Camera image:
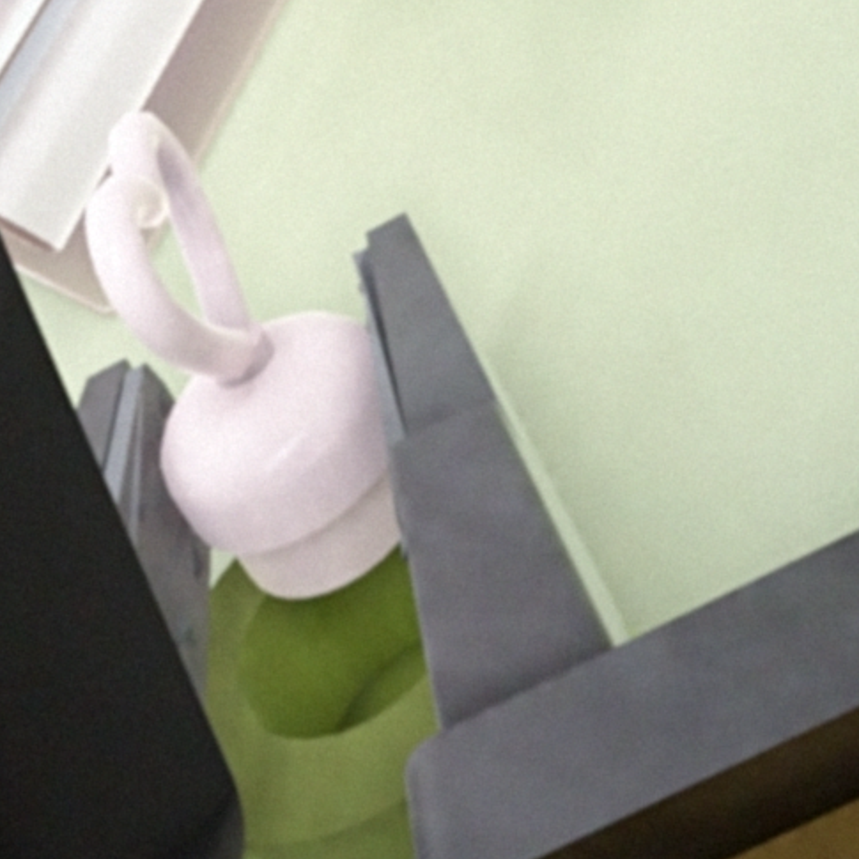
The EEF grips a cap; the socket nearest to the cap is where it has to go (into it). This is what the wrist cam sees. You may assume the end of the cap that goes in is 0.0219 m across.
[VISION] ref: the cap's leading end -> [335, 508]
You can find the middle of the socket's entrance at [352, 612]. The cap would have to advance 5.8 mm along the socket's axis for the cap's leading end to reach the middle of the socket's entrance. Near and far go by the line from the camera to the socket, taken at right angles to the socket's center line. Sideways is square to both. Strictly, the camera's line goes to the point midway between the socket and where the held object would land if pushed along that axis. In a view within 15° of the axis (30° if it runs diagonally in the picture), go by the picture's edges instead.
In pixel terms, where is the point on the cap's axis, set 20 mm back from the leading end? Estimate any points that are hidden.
[226, 335]

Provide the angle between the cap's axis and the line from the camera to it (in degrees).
55

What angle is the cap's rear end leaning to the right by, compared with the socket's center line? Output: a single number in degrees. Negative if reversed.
0

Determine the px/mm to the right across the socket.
12.0

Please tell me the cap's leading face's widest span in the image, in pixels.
213

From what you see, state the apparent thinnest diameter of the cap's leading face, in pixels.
127

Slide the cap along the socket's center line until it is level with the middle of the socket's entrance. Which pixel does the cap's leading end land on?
[366, 556]

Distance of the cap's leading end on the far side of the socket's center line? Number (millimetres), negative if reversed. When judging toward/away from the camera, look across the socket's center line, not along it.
4.8

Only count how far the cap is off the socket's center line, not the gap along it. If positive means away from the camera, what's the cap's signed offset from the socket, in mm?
+4.8 mm

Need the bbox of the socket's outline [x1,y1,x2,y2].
[237, 506, 470, 739]

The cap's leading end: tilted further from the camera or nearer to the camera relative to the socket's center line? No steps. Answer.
further

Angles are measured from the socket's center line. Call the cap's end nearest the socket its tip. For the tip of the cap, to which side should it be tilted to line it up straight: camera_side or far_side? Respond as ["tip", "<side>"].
["tip", "camera_side"]

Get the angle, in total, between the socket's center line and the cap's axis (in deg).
3
